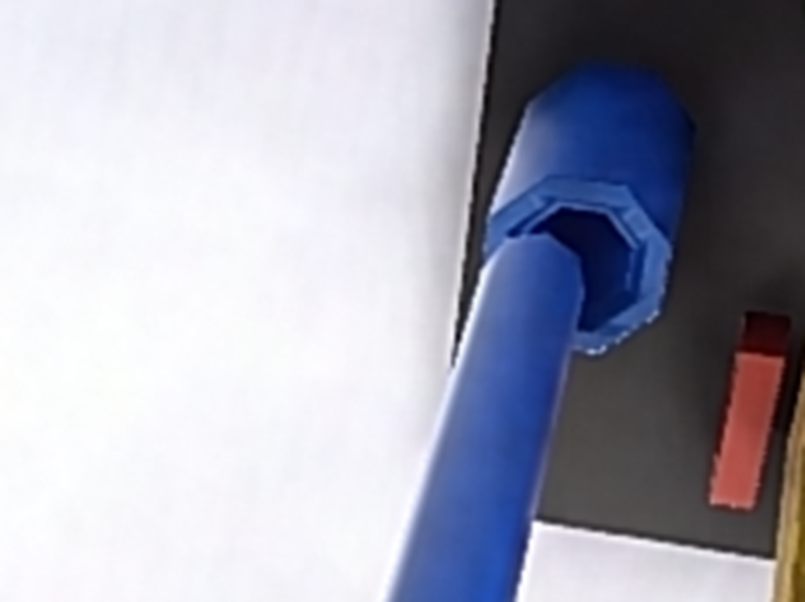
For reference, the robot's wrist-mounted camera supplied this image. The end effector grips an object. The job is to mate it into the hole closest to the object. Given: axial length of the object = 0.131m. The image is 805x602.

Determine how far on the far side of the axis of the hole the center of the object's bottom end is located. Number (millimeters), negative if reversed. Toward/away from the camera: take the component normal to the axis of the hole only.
-3.1
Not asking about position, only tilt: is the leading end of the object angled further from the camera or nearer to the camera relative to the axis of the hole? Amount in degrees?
further, 1.2°
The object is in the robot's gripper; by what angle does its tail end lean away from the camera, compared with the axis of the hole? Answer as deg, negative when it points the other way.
-1.2
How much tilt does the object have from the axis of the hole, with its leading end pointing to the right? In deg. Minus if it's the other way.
-1.0
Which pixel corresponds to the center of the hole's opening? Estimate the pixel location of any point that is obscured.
(574, 266)
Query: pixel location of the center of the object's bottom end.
(537, 267)
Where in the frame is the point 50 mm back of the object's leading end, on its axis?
(467, 533)
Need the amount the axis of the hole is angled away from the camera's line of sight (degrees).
25.5°
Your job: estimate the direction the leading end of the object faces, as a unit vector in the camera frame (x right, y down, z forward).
[0.21, -0.61, 0.77]
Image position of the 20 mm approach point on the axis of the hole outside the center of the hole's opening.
(548, 359)
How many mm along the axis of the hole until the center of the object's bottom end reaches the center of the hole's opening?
8.9 mm
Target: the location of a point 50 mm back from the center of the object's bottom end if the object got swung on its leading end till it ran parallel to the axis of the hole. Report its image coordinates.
(454, 541)
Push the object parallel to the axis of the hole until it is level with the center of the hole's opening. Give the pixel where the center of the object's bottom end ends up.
(549, 228)
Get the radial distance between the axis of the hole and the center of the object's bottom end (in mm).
4.6 mm
